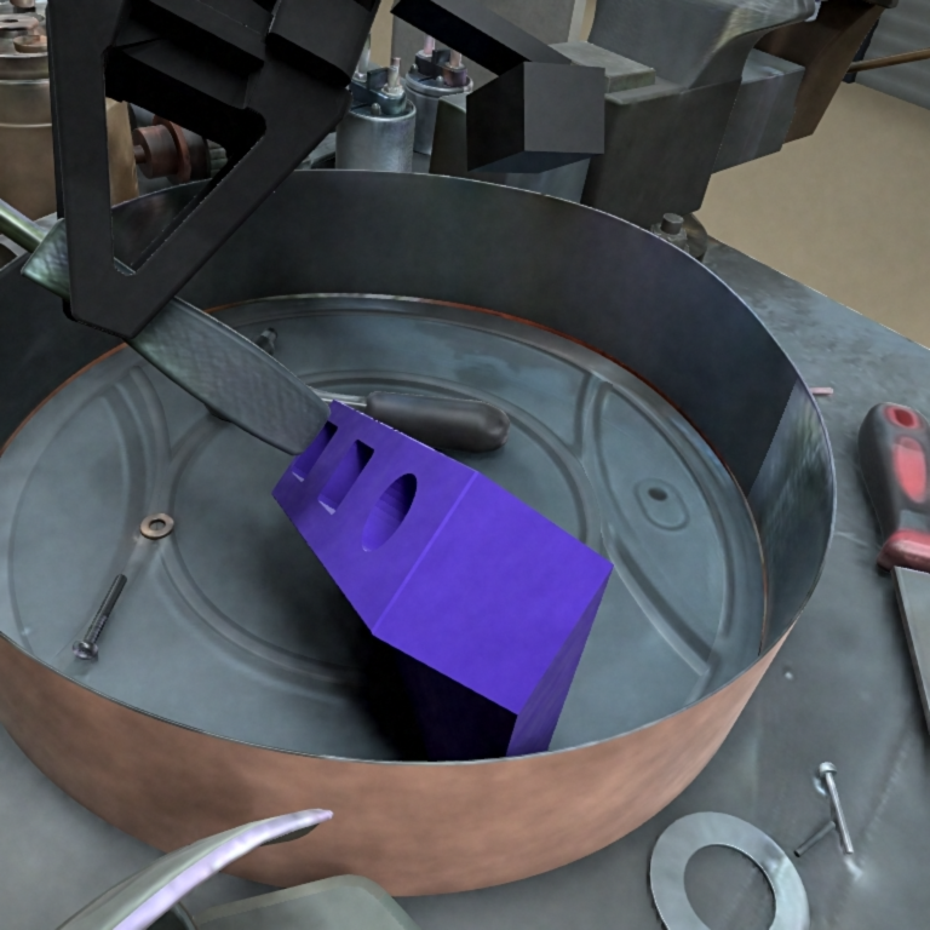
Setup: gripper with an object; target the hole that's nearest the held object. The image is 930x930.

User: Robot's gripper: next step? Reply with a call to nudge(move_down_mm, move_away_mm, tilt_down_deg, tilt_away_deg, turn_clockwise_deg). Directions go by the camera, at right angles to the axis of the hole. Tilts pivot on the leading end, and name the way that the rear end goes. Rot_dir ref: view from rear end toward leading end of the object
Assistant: nudge(5.7, -3.9, 2, 0, -3)
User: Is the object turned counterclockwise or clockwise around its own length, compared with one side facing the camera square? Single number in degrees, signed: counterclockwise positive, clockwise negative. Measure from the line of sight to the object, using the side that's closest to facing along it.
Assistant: -3
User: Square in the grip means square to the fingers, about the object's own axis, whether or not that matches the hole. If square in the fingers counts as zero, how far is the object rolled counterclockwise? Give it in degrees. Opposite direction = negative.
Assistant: -3
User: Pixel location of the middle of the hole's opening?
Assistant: (345, 475)
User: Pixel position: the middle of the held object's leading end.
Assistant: (314, 432)
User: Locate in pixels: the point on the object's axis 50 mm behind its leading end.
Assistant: (157, 323)
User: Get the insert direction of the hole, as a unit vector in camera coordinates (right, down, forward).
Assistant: [0.76, 0.52, 0.40]
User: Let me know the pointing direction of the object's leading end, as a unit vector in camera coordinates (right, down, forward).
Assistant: [0.74, 0.54, 0.40]
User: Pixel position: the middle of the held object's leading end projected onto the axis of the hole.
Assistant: (306, 451)
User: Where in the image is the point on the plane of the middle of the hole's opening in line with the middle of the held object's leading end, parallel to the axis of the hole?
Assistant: (352, 456)
